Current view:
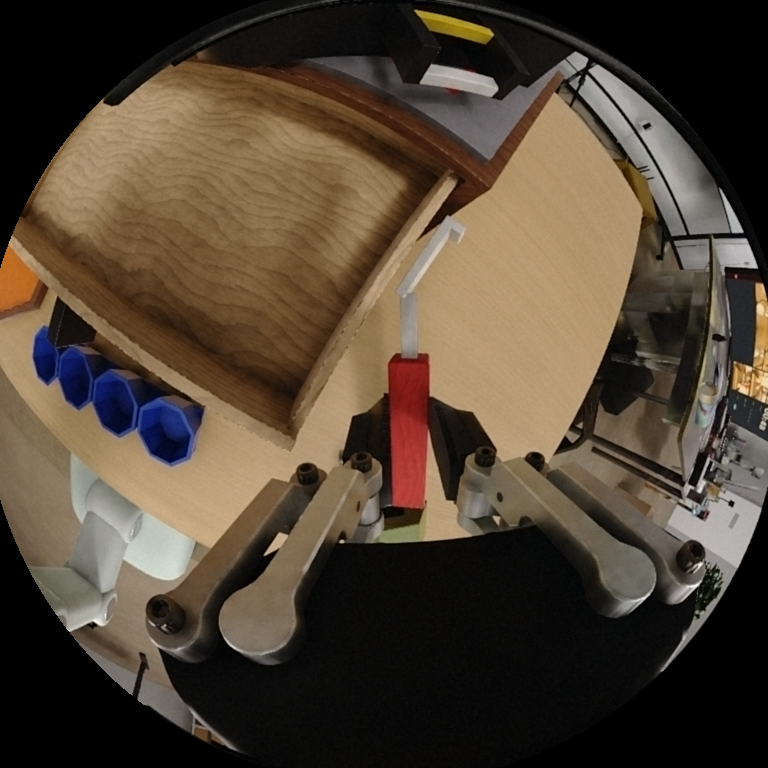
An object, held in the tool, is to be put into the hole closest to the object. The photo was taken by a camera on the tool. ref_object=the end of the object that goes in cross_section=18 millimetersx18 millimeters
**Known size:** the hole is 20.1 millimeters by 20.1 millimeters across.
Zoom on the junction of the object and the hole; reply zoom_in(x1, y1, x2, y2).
zoom_in(280, 350, 510, 580)
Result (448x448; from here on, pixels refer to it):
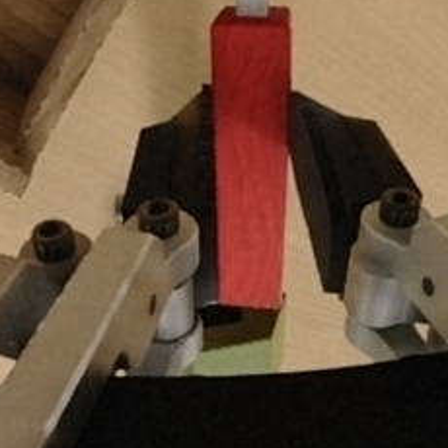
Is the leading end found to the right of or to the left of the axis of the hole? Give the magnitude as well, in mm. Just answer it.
Right, 11 mm
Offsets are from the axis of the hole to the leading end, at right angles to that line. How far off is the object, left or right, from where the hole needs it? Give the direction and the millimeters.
11 mm right
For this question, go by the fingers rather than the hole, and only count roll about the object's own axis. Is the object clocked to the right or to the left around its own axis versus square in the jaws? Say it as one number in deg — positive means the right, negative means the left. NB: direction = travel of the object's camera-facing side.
-10
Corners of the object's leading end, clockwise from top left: (226, 267), (284, 271), (280, 311), (217, 307)
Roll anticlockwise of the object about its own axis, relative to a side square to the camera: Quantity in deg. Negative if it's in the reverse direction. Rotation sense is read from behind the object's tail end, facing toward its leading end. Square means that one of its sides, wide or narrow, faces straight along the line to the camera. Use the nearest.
-5
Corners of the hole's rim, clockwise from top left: (179, 292), (238, 283), (256, 318), (191, 330)
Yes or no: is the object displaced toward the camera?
Yes
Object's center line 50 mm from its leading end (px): (253, 138)
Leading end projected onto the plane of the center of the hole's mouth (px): (252, 319)
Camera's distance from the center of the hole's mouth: 17.6 cm
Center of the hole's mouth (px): (216, 305)
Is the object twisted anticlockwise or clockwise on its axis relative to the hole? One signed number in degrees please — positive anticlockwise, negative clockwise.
-22
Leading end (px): (252, 289)
